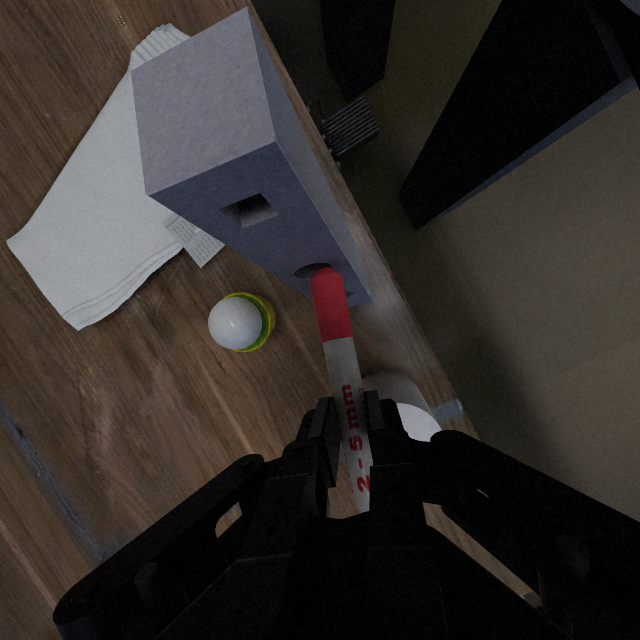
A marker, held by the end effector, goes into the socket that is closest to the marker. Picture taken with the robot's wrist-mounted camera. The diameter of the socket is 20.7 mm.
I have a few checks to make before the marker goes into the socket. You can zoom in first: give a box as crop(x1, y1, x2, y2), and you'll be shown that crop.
crop(200, 210, 380, 390)
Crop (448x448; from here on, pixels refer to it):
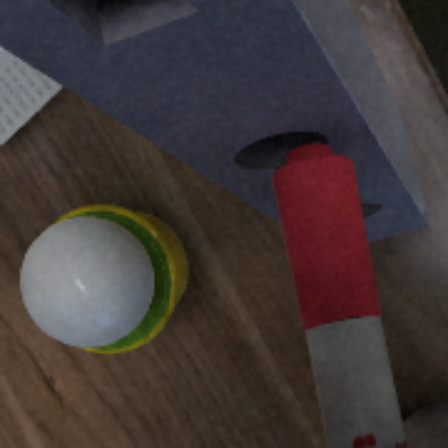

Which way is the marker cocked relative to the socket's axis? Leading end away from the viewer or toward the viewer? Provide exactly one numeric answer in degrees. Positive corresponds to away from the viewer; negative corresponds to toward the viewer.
1

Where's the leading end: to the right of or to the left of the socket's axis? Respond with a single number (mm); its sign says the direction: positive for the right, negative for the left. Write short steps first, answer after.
Leading end at [308, 150], socket at [281, 151]
Gap along the axis ≈ 1.5 mm
Pushed straight in, it lands at [306, 144]
Its miss has a component of 26.8 px to the right
Scale that way ≈ 4.61 px/mm
Offset = 26.8 / 4.61 = 5.8 mm
=> 5.8

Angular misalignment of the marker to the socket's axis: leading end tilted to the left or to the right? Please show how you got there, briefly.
Leading end at [308, 150]
50 mm back along its center line: [353, 380]
If it were straight, that would be at [361, 378]
The difference has a component of 7.4 px to the left
At about 4.91 px/mm, that's 7.4 / 4.91 = 1.5 mm
Its tail end leans asin(1.5 / 50) = 2° that way, so its leading end points to the right
=> right

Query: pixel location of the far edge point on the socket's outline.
[285, 166]

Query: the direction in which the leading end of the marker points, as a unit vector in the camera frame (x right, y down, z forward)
[-0.18, -0.96, 0.20]

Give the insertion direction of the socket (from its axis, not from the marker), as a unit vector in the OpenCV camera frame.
[-0.21, -0.96, 0.19]

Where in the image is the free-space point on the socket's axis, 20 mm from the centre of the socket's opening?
[300, 239]
